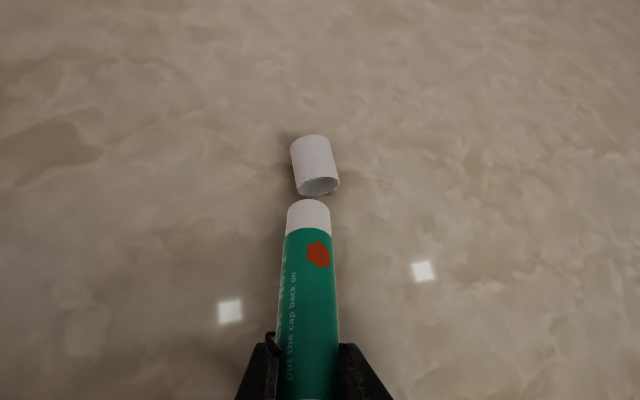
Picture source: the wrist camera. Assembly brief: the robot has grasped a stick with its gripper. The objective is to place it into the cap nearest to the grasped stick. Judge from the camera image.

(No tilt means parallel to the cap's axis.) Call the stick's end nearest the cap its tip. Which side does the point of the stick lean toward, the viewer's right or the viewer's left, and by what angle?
The viewer's right, 8°
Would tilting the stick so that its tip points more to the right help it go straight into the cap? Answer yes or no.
no
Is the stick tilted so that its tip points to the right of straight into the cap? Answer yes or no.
yes
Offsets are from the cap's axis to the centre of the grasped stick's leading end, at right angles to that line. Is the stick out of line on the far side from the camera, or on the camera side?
On the camera side, 3.2 mm.
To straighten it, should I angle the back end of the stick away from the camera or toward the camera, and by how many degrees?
Away from the camera, 25 degrees
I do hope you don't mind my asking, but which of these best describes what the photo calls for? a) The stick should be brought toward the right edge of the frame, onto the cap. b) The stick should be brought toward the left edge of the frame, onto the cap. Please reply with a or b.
a
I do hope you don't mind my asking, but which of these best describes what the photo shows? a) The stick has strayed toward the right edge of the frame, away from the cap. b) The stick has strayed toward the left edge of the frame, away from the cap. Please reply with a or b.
b
